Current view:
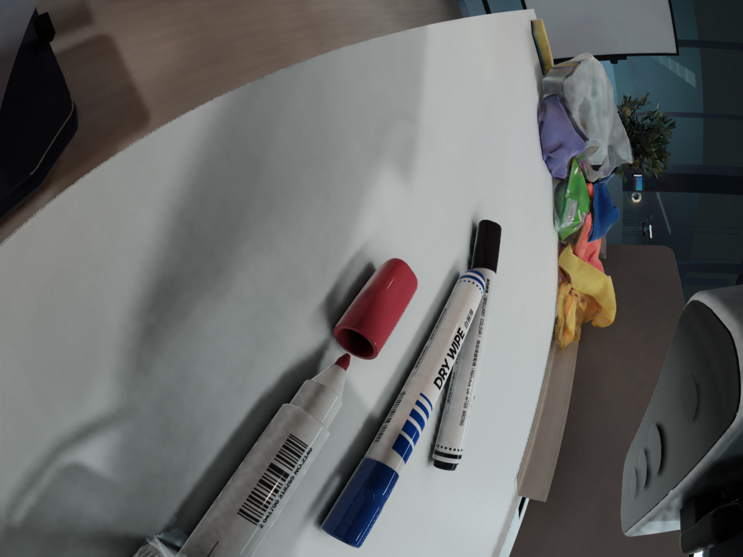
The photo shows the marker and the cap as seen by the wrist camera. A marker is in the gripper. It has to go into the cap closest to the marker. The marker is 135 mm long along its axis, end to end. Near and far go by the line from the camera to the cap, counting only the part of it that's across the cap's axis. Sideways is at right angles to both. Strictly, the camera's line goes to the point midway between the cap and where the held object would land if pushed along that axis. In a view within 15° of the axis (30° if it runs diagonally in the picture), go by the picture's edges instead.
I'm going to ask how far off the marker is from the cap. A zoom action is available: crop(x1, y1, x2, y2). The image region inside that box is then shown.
crop(270, 310, 410, 450)
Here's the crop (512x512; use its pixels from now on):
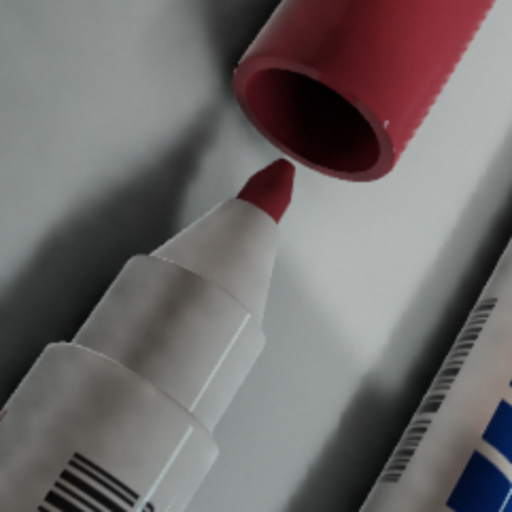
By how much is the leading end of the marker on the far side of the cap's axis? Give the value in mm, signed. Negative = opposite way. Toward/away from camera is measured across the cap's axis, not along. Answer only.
2.5
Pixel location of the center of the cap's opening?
(311, 122)
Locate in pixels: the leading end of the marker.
(288, 161)
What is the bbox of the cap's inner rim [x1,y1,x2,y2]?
[245, 67, 380, 172]
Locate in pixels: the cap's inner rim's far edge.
(292, 151)
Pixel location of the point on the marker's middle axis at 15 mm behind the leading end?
(192, 309)
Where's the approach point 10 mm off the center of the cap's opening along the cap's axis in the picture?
(247, 216)
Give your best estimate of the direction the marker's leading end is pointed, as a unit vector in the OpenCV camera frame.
[0.45, -0.64, 0.62]
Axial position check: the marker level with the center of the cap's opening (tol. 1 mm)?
no
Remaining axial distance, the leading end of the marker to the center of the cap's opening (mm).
2.9 mm
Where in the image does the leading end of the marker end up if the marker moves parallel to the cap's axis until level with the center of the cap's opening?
(305, 136)
